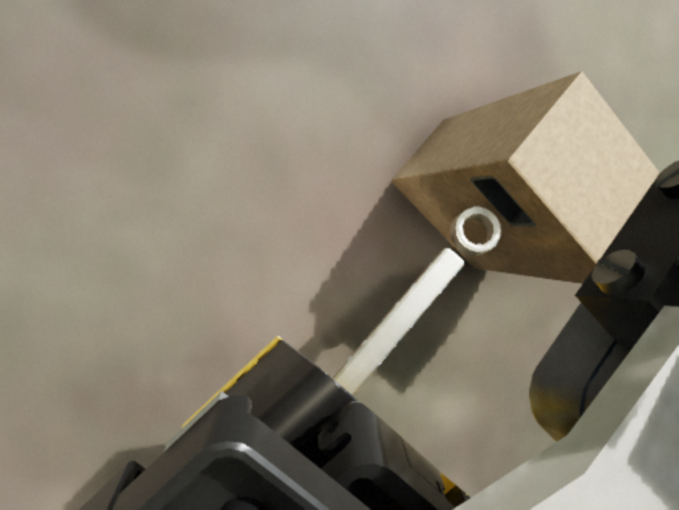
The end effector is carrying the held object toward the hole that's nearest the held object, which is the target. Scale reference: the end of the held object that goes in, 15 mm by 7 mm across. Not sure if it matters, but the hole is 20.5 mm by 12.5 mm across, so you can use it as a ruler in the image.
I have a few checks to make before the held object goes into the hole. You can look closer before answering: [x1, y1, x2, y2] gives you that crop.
[370, 140, 590, 360]
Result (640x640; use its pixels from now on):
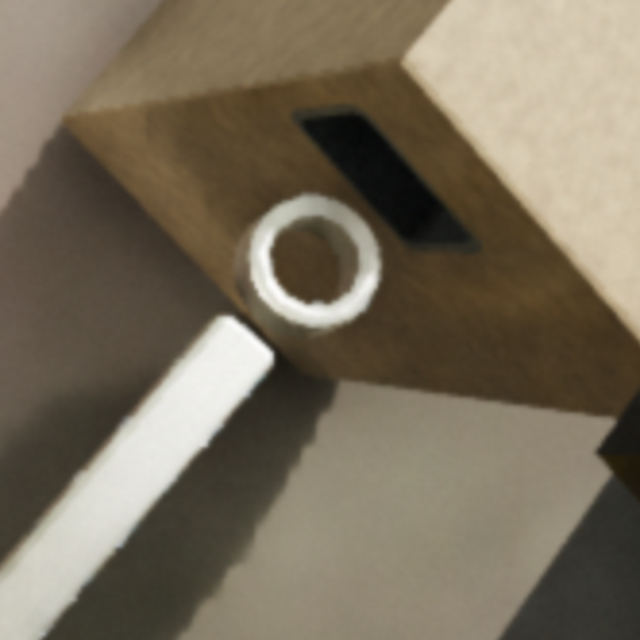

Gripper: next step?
Twist the held object 20 degrees clockwise, as seen from its rear end. Then push it straight in.
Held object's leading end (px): [348, 217]
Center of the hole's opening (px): [385, 180]
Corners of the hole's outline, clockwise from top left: [296, 120], [360, 111], [477, 244], [407, 243]
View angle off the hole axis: 66 degrees
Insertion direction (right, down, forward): [0.64, -0.74, 0.17]
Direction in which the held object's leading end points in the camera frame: [0.66, -0.73, 0.16]
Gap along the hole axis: 5.9 mm
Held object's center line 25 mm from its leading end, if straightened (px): [209, 387]
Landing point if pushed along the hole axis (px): [379, 178]
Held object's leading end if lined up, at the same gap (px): [353, 219]
